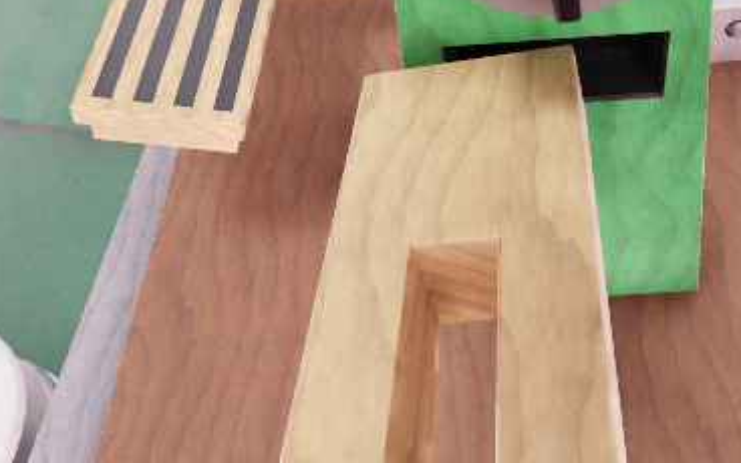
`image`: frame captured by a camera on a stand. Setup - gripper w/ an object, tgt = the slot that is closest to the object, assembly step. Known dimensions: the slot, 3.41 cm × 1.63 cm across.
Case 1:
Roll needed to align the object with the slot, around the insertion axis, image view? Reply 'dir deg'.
cw 6.5

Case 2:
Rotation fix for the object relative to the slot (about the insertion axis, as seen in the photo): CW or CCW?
CW

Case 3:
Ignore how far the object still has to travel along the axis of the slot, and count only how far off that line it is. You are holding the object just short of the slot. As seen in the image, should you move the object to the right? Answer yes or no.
Yes

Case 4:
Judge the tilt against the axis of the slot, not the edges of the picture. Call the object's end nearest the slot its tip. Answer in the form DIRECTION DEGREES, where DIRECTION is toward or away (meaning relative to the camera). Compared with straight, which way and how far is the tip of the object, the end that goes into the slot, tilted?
away 14.0

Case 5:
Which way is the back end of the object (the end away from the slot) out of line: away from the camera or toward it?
Toward it

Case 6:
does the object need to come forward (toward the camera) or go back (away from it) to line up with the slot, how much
forward, 1.8 mm

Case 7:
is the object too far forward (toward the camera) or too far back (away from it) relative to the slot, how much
too far back, 1.8 mm
